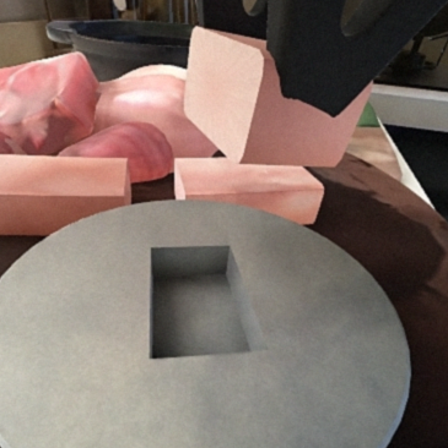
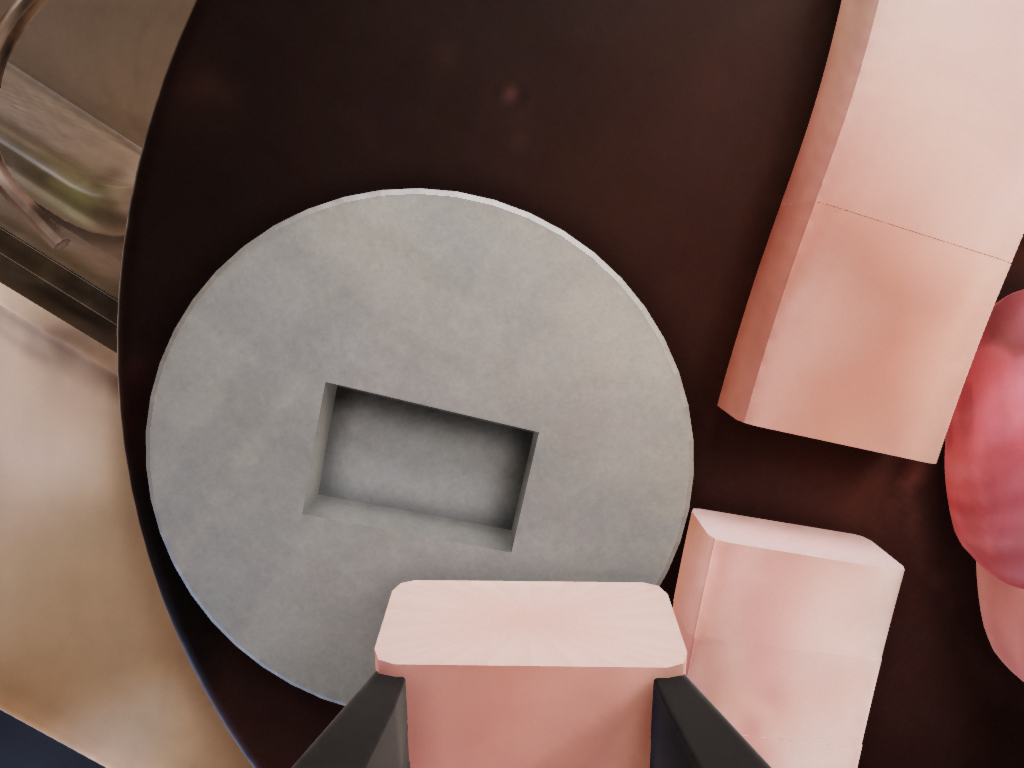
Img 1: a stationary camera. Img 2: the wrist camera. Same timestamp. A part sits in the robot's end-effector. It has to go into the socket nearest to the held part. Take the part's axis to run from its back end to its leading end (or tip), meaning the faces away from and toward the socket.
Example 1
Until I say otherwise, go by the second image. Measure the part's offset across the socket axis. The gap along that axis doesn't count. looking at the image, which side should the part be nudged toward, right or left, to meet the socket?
left

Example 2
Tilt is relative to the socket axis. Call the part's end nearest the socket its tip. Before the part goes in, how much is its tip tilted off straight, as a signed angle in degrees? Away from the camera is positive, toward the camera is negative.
-7°

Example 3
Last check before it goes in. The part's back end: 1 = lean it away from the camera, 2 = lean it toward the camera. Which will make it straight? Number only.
2

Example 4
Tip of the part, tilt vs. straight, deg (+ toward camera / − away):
7°

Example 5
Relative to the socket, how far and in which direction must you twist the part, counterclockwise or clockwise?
Twist it 13° clockwise.

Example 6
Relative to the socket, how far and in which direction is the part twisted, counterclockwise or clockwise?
It's twisted 13° counterclockwise.

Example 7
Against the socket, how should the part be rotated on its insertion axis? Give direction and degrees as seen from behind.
Clockwise 13°

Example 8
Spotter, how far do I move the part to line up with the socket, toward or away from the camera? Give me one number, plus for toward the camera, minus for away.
+15.9 mm
